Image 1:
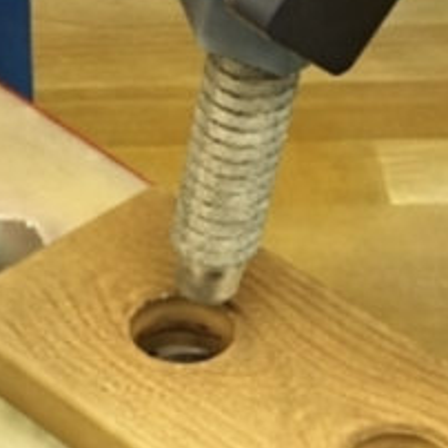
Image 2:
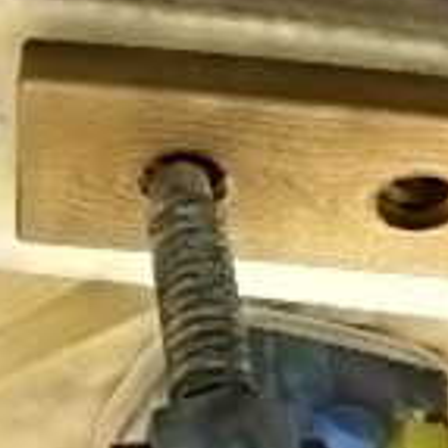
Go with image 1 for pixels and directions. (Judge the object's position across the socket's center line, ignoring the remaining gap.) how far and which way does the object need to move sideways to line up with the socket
3 mm left

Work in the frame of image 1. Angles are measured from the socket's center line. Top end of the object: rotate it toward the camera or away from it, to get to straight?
Away

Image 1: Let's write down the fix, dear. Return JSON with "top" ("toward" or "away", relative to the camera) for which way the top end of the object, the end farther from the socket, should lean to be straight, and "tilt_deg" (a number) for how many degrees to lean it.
{"top": "away", "tilt_deg": 4}

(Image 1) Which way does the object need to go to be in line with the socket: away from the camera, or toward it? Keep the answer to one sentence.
It needs to go toward the camera.

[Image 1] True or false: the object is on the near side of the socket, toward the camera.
False

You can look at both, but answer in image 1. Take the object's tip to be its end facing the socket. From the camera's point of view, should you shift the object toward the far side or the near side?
The near side

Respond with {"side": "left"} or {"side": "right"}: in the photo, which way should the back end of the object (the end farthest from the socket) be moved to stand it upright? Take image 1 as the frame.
{"side": "left"}

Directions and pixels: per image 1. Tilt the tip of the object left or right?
Right

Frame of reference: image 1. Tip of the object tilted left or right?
Left
